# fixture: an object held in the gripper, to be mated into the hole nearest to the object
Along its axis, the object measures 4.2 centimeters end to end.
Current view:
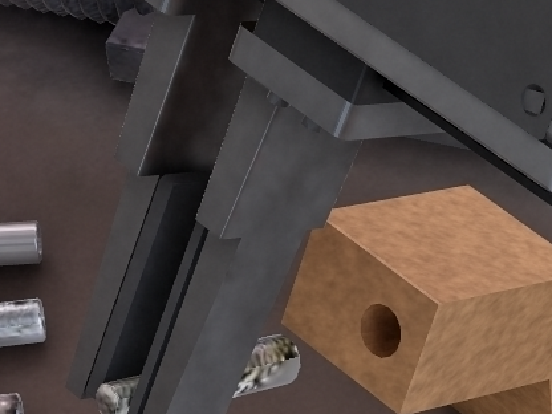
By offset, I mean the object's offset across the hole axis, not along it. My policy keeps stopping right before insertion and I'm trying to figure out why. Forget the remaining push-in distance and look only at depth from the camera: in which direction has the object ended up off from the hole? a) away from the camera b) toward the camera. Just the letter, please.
a
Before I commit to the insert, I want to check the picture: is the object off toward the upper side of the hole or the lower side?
It's off toward the lower side in the picture.
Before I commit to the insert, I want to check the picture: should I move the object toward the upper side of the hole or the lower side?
Move it toward the upper side in the picture.
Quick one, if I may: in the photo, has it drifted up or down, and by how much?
Down, 1.1 mm
